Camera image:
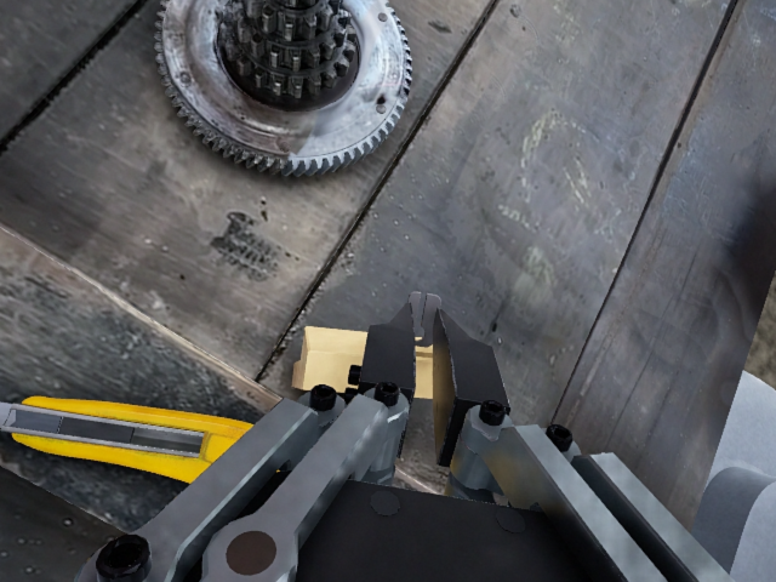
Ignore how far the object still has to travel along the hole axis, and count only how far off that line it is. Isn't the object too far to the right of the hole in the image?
No
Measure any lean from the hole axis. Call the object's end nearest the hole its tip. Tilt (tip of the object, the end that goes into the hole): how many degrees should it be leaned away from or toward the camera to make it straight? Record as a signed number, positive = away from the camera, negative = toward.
-4°
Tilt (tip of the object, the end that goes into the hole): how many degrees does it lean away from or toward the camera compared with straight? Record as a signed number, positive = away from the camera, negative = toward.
4°
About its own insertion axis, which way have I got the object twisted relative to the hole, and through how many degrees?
Clockwise, through 12 degrees.
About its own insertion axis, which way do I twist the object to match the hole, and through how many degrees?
Counterclockwise, through 12 degrees.
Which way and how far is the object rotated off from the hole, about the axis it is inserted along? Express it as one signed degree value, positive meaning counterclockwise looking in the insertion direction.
-12°
